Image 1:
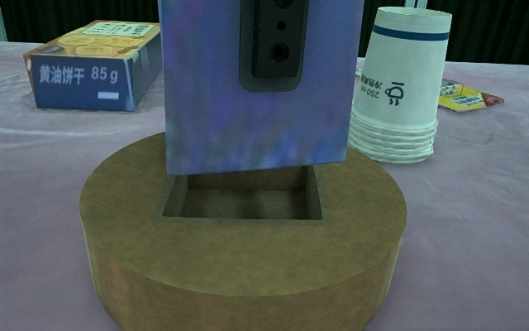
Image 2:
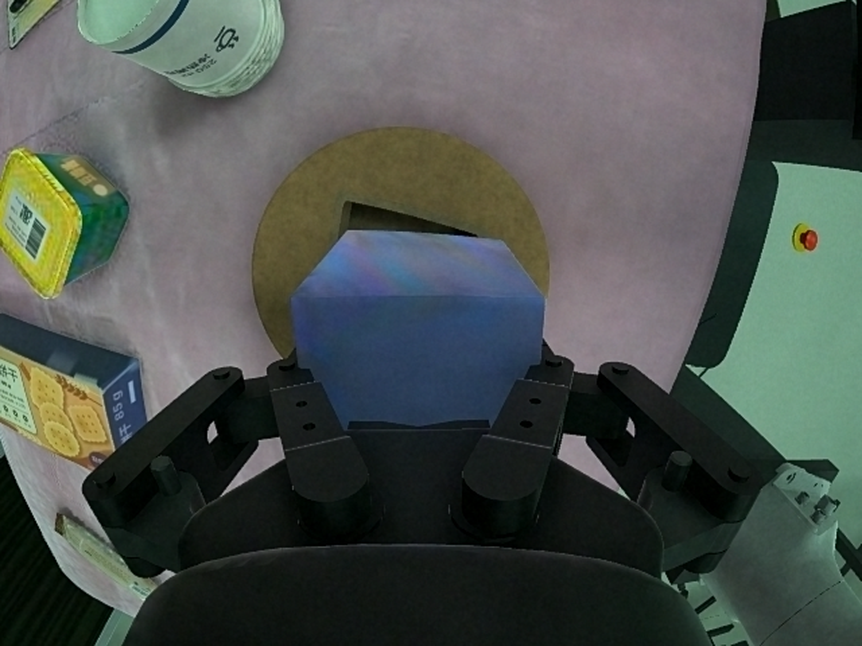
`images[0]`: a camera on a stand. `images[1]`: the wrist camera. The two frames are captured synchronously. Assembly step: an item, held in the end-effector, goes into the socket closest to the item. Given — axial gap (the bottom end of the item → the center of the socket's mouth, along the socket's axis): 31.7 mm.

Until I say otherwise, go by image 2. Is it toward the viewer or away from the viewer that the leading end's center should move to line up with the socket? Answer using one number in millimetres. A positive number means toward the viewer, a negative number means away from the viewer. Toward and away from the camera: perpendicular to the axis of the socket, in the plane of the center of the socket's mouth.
2.0
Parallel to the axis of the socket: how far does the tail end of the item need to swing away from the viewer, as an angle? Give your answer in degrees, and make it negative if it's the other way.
-1
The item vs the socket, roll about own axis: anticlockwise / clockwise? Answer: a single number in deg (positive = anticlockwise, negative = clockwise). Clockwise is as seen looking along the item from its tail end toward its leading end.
11
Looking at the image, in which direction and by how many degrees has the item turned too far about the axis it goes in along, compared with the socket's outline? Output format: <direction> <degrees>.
counterclockwise 11
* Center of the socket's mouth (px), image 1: [247, 179]
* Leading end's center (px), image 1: [247, 134]
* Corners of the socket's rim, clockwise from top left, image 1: [186, 147], [309, 152], [327, 222], [161, 216]
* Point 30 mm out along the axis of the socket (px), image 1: [249, 126]
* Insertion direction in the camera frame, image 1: [-0.06, 0.88, 0.46]
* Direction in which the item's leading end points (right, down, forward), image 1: [-0.04, 0.88, 0.47]
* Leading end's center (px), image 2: [423, 311]
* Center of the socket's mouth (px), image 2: [397, 284]
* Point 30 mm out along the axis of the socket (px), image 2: [393, 302]
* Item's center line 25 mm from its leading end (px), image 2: [423, 333]
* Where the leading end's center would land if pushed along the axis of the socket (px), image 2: [424, 291]
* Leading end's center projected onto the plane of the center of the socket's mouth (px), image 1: [245, 194]
